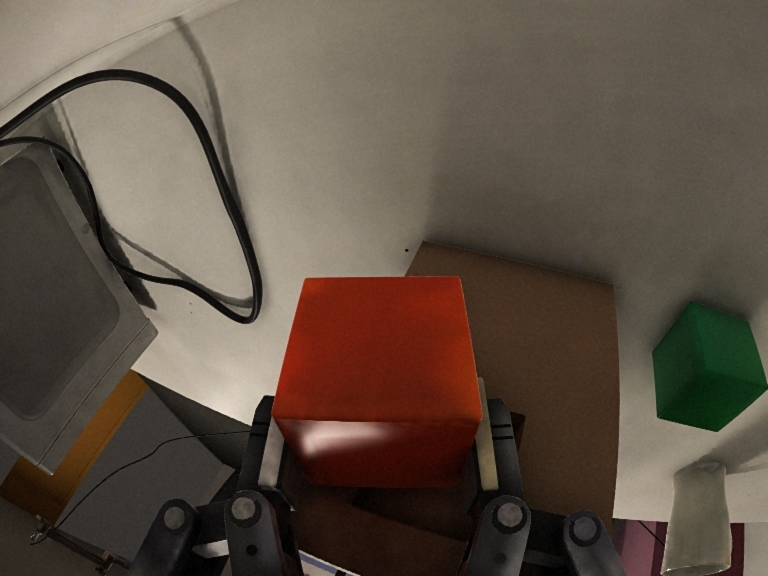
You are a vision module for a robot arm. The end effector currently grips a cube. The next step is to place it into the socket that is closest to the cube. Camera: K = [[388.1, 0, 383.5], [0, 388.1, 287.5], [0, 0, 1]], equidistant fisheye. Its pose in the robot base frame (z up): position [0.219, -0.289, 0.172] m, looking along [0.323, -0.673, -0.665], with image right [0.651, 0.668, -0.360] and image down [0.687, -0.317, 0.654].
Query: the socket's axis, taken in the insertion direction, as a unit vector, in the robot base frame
[0.74, -0.67, 0.00]
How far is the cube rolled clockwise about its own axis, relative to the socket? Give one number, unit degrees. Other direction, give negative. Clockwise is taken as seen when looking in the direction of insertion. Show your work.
Across its leading end, its midline runs from (317, 422) to (452, 423)
Matched to the socket, that would run from (323, 403) to (450, 443)
So it's rolled about 20° anticlockwise
Final answer: -20
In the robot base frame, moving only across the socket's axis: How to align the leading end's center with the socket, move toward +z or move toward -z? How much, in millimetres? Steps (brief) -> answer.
Move to the right ≈ 21.4 mm, along [0.65, 0.72, -0.26]
Move further from the camera ≈ -11.3 mm, along [-0.18, -0.20, -0.96]
z: 21.4 × -0.26 + -11.3 × -0.96 = 5.3 mm
Final answer: +z, 5.3 mm
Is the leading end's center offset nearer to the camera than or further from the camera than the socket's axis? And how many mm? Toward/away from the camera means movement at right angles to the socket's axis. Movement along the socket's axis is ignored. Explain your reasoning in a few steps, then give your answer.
Leading end at (384, 424), socket at (442, 459)
Gap along the axis ≈ 3.4 mm
Pushed straight in, it lands at (384, 428)
Its miss has a component of 28.1 px further from the camera
Scale that way ≈ 2.49 px/mm
Offset = 28.1 / 2.49 = 11.3 mm
Final answer: Further, 11.3 mm
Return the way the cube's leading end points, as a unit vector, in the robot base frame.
[0.75, -0.66, 0.03]
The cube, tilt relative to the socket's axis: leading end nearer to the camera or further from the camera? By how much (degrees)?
Nearer, 2°
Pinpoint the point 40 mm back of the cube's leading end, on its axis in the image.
(379, 357)
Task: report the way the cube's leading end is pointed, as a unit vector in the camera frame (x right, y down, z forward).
[0.03, 0.74, 0.67]
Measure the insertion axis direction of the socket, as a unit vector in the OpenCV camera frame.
[0.04, 0.72, 0.69]
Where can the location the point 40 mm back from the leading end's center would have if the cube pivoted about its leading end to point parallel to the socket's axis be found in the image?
(379, 360)
